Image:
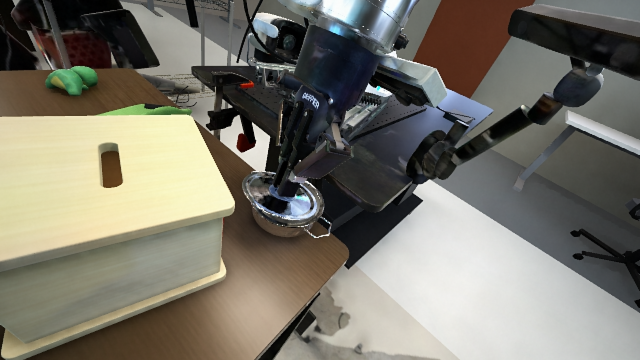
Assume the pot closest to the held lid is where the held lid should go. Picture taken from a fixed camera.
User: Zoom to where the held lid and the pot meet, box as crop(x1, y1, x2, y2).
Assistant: crop(190, 150, 370, 330)
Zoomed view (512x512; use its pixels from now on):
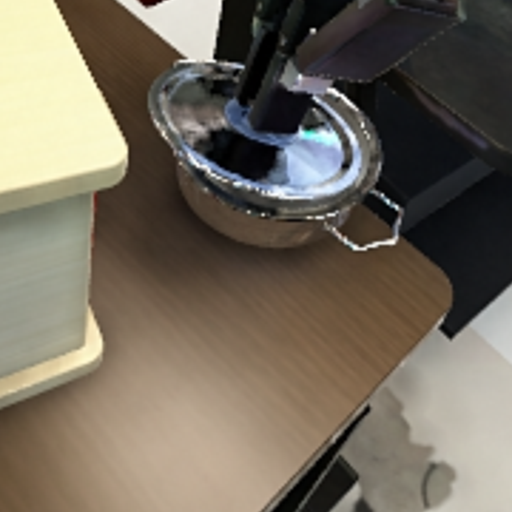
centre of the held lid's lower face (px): (258, 127)
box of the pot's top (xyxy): [170, 67, 382, 219]
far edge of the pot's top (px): (295, 71)
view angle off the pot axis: 47.2°
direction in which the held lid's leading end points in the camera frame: [-0.41, 0.82, 0.41]
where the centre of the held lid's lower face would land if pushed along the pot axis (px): (253, 150)
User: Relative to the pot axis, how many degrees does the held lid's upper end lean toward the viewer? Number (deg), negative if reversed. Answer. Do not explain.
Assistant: -11.4
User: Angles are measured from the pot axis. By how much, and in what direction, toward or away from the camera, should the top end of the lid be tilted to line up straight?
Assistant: 11.4° toward the camera
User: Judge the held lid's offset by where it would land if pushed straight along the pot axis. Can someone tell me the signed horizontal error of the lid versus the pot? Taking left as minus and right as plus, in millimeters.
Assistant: -10.2 mm
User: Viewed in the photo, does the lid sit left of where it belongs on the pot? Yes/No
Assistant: Yes
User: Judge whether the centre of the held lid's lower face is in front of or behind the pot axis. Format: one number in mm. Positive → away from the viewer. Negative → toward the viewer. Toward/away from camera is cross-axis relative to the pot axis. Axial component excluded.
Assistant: -14.3
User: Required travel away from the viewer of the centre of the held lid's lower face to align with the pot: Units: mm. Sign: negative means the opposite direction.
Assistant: 14.3
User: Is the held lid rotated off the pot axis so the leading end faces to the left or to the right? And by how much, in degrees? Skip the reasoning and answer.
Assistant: left, 7.9°
